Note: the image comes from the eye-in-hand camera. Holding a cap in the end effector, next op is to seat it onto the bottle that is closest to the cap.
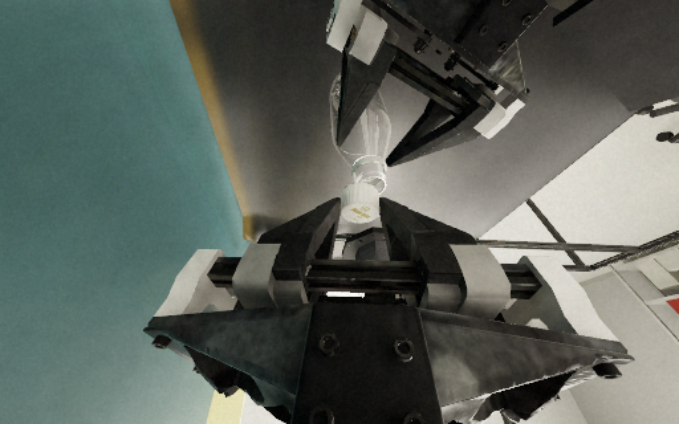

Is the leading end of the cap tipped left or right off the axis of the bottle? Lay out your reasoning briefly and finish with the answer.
Leading end at [359, 194]
10 mm back along its center line: [359, 204]
If it were straight, that would be at [361, 204]
The difference has a component of 1.4 px left
At about 1.29 px/mm, that's 1.4 / 1.29 = 1.1 mm
Its rear end leans asin(1.1 / 10) = 6° that way, so its leading end points right
Answer: right

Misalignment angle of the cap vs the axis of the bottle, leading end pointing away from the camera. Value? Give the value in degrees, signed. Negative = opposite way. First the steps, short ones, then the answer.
Leading end at [359, 194]
10 mm back along its center line: [359, 204]
If it were straight, that would be at [361, 204]
The difference has a component of 0.5 px away from the camera
At about 0.83 px/mm, that's 0.5 / 0.83 = 0.6 mm
Its rear end leans asin(0.6 / 10) = 3° that way, so its leading end points toward the camera
Answer: -3

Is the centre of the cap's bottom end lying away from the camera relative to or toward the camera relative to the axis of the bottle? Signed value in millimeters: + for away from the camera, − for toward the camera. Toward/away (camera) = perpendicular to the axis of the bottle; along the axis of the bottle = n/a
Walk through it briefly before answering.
Leading end at [359, 194], bottle at [372, 187]
Gap along the axis ≈ 10.3 mm
Pushed straight on, it lands at [358, 185]
Its miss has a component of 3.7 px toward the camera
Scale that way ≈ 0.84 px/mm
Offset = 3.7 / 0.84 = 4.4 mm
Answer: -4.4

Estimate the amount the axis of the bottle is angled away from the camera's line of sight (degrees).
46°

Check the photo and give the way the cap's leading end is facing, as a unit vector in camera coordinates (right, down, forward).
[0.05, -0.83, 0.56]
